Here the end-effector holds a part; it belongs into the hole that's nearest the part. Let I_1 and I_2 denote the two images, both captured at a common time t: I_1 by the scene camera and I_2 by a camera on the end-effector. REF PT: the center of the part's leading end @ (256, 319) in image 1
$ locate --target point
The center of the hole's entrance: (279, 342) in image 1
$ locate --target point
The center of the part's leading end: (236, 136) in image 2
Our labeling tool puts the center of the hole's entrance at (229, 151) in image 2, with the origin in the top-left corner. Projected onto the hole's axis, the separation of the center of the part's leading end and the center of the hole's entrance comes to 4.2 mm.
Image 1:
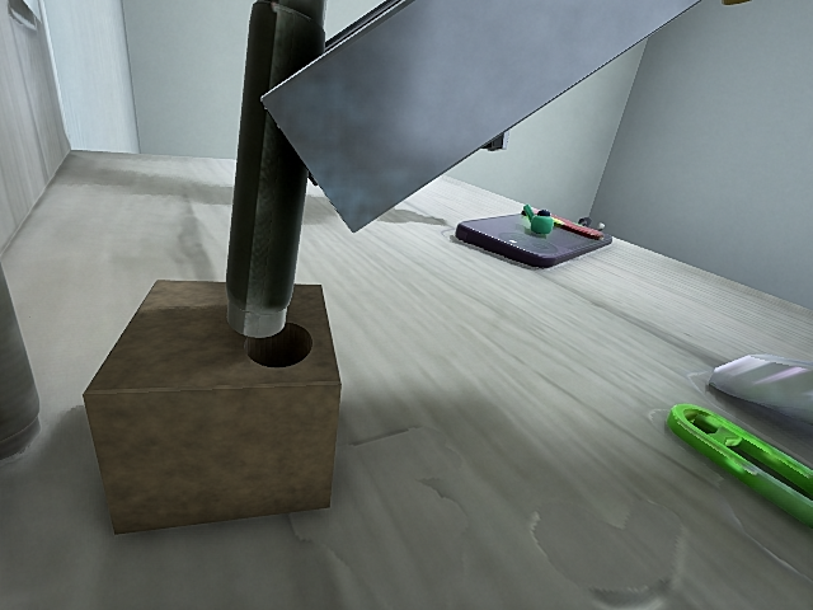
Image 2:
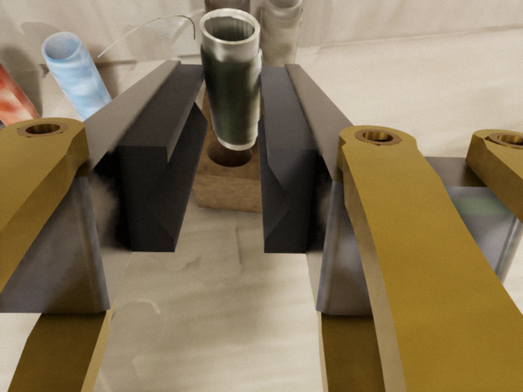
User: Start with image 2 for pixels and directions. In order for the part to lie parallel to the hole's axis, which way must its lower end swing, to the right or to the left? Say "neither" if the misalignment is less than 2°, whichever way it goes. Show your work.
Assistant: Lower end at (236, 136)
50 mm back along its center line: (231, 58)
If it were straight, that would be at (232, 42)
The difference has a component of 2.2 px to the left
At about 3.59 px/mm, that's 2.2 / 3.59 = 0.6 mm
Its tail end leans asin(0.6 / 50) = 1° that way, so its lower end points to the right
Final answer: neither
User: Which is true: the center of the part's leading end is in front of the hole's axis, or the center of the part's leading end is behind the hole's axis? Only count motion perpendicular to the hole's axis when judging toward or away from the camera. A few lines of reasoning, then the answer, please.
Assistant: Image 2: lower end at (236, 136), hole at (229, 151)
Image 1: lower end at (256, 319), hole at (279, 342)
Let g be the gap along the axis, d the offset away from image 2's camera, and s the offset to the right in image 2
s ≈ 3.2 mm
In image 2 it looks 5.6 mm out along the axis: 0.49 g + 0.87 d - 0.02 s = 5.6
In image 1 it looks 4.8 mm out along the axis: 0.85 g - 0.09 d + 0.52 s = 4.8
Solving: g = 4.1 mm, d = 4.2 mm
Final answer: Behind
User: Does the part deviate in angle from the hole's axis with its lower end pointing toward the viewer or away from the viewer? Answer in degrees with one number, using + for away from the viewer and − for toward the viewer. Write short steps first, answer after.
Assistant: If it were straight, the part would be seen about 32° from end-on
It's seen about 26° from end-on
Its tail end leans 32 - 26 = 6° toward the viewer, so its lower end points away from the viewer
Final answer: 6
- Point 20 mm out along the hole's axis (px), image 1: (281, 252)
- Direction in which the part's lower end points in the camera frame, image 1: [-0.24, 0.89, 0.39]
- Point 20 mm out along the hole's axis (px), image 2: (227, 123)
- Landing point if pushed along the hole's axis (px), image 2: (236, 142)
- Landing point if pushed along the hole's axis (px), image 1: (256, 337)
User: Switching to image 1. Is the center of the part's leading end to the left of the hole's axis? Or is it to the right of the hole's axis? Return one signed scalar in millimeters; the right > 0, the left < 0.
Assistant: -4.5
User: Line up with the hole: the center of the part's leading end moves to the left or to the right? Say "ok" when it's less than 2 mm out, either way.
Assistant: Right
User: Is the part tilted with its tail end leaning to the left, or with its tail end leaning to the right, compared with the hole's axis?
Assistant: Right
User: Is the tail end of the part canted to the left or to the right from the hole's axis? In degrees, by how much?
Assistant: 6° right
